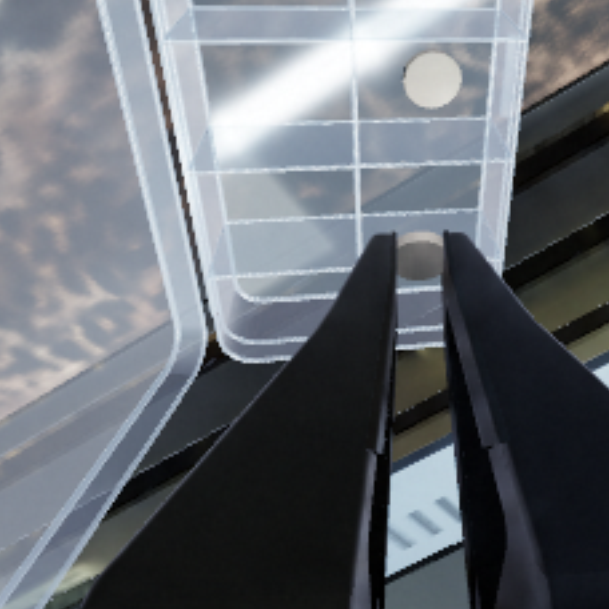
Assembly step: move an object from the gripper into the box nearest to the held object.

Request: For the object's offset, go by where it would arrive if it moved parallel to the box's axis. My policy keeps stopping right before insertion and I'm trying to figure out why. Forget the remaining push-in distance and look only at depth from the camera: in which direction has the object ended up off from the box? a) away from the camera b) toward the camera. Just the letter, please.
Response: a
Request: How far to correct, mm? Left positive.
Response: -4 mm
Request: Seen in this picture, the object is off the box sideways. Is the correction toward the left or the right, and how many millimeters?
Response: Toward the right, 4 mm
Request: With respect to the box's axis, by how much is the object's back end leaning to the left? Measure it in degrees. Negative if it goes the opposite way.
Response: 6.7
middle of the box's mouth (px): [434, 215]
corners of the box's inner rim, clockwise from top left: [359, 168], [511, 161], [500, 257], [362, 266]
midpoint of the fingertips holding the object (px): [419, 254]
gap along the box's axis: 6 mm
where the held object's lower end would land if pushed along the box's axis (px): [415, 228]
